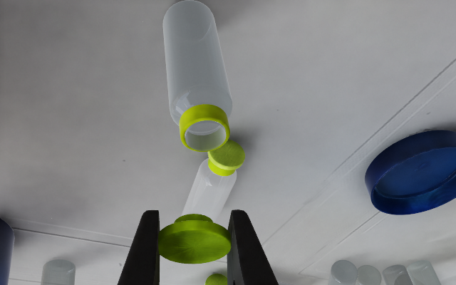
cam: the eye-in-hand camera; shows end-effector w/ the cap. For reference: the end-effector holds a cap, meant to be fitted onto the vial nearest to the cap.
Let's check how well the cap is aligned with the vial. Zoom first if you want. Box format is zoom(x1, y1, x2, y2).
zoom(50, 45, 290, 285)
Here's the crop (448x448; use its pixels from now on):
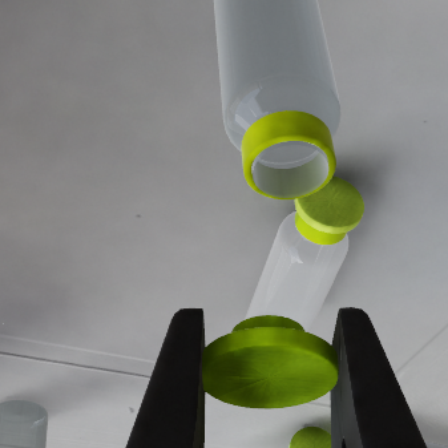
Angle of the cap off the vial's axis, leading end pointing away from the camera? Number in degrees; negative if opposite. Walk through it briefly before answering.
If it were straight, the cap would be seen about 57° from end-on
It's seen about 61° from end-on
Its rear end leans 61 - 57 = 4° farther from the camera, so its leading end points closer to the camera
Answer: -4
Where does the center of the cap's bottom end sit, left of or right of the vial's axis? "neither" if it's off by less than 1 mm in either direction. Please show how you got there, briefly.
Leading end at [268, 333], vial at [290, 170]
Gap along the axis ≈ 28.5 mm
Pushed straight on, it lands at [250, 172]
Its miss has a component of 40.4 px left
Scale that way ≈ 6.64 px/mm
Offset = 40.4 / 6.64 = 6.1 mm
Answer: left
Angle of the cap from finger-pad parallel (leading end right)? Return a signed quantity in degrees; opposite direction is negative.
+1
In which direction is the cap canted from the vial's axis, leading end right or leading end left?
right
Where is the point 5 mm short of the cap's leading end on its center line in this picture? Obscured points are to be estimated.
[268, 368]
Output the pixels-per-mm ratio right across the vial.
6.6
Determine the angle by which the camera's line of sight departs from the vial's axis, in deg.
47
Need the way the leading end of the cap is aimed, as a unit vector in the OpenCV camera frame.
[-0.05, -0.78, 0.62]
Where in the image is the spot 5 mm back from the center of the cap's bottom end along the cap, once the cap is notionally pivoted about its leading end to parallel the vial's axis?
[272, 367]
